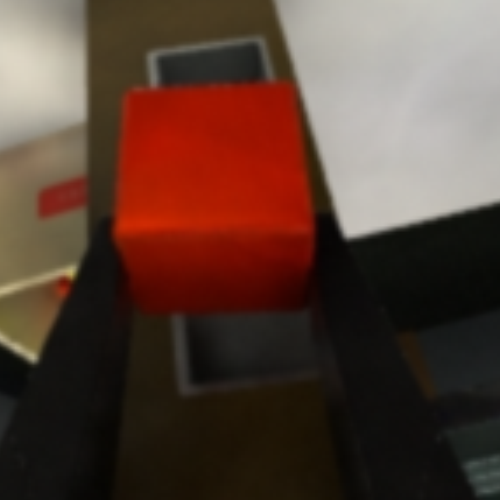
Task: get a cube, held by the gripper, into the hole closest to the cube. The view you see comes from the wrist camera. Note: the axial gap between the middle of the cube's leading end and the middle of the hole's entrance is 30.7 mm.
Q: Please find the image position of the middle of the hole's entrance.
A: [250, 303]
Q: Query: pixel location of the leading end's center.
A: [219, 239]
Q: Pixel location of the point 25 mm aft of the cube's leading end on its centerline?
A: [211, 164]
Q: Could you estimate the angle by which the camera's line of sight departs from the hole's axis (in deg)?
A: 23°
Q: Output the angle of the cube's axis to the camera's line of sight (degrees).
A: 28°
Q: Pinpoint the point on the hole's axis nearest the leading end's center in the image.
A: [246, 235]
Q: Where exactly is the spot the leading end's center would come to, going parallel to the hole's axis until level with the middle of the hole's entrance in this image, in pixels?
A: [227, 307]
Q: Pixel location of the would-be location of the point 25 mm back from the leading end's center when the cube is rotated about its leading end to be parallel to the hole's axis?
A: [211, 164]
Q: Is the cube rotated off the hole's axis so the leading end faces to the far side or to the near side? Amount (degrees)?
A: 0°
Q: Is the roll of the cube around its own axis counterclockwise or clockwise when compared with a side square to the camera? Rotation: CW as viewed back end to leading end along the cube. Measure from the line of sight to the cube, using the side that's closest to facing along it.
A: clockwise
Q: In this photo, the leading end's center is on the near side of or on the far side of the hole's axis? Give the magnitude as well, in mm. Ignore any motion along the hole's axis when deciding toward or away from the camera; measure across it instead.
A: near side, 0.5 mm
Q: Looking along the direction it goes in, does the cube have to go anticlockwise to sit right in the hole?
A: Yes
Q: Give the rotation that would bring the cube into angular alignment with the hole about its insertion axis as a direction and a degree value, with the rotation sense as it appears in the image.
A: anticlockwise 6 deg
